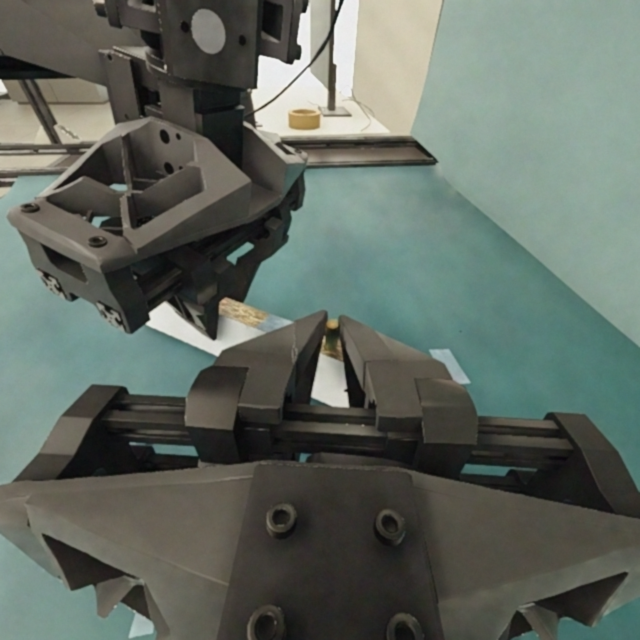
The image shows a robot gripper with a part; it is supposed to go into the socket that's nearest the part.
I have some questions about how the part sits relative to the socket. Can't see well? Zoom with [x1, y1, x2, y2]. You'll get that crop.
[280, 270, 380, 370]
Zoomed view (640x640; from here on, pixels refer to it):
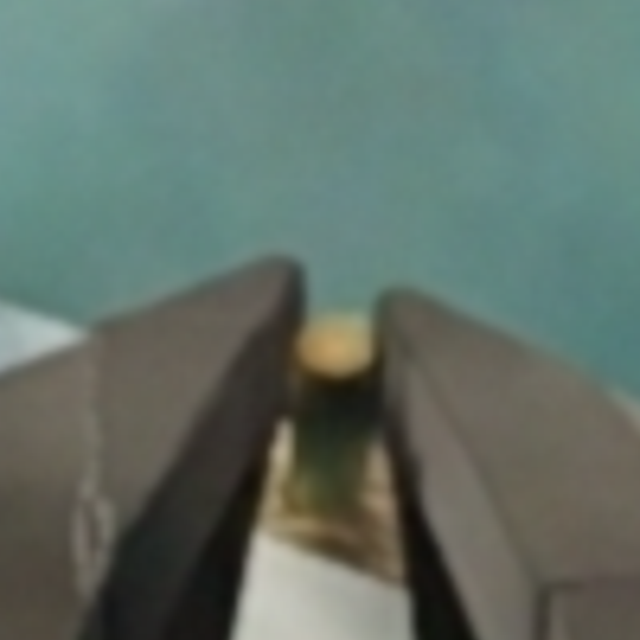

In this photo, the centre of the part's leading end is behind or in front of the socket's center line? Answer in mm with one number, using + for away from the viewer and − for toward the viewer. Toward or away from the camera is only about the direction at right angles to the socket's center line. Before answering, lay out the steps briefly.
Bottom at [325, 492], socket at [319, 489]
Gap along the axis ≈ 3.4 mm
Pushed straight in, it lands at [324, 516]
Its miss has a component of 26.4 px toward the viewer
Scale that way ≈ 8.12 px/mm
Offset = 26.4 / 8.12 = 3.3 mm
Answer: -3.3

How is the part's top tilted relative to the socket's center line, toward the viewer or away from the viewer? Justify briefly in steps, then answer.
If it were straight, the part would be seen about 41° from end-on
It's seen about 30° from end-on
Its top leans 41 - 30 = 11° toward the viewer, so its bottom points away from the viewer
Answer: Toward

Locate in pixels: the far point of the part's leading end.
[328, 459]

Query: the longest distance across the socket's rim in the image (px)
85 px

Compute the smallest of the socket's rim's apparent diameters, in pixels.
64 px

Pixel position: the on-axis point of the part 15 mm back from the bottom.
[332, 406]

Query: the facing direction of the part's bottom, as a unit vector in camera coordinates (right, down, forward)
[-0.01, 0.57, 0.82]

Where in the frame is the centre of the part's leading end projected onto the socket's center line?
[321, 465]

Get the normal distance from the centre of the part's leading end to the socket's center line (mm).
3.3 mm
